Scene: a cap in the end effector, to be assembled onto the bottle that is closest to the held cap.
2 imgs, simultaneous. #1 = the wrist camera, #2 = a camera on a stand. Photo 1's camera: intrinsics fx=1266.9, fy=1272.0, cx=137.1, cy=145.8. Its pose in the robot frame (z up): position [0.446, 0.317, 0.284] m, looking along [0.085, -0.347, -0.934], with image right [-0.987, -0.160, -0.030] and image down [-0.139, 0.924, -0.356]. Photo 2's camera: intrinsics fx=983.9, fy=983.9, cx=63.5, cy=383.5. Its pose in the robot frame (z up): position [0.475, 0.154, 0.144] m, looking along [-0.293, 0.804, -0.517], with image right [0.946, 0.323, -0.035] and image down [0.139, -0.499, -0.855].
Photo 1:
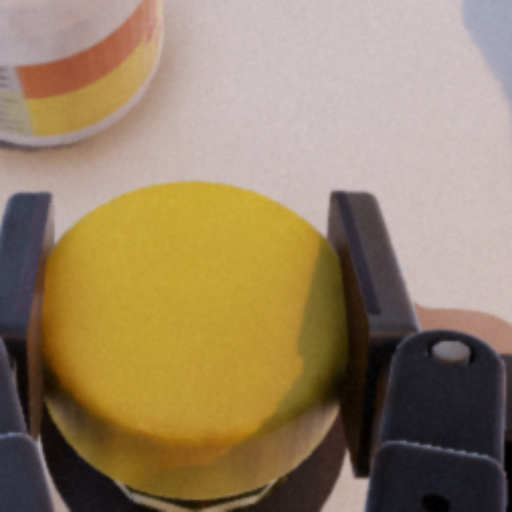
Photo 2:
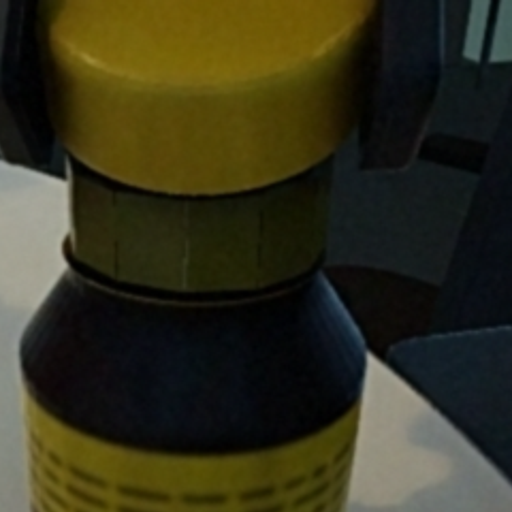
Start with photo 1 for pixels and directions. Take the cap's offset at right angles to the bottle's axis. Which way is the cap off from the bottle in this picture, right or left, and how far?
Left, 0.7 mm
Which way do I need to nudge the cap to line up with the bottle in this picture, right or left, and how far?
Right, 0.7 mm
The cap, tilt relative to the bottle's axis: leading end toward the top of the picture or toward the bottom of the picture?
Down
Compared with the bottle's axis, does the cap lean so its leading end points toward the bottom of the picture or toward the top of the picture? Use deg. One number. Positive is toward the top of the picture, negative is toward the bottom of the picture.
-23
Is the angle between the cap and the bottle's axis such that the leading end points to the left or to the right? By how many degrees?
Left, 1 degree
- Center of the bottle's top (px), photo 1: (195, 379)
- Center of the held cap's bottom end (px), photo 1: (191, 366)
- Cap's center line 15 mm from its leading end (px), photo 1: (194, 300)
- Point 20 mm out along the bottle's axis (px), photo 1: (197, 351)
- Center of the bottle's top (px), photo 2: (197, 151)
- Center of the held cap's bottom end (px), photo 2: (204, 91)
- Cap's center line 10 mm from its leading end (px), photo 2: (203, 24)
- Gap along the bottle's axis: 0.83 cm
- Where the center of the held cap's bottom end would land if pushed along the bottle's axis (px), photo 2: (201, 152)
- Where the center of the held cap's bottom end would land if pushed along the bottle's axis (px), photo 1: (190, 377)
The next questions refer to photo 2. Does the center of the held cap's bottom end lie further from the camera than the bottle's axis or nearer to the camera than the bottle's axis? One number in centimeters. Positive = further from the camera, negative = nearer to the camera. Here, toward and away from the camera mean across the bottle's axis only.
-0.04
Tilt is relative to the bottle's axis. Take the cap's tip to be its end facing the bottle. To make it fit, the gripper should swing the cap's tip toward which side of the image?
Left
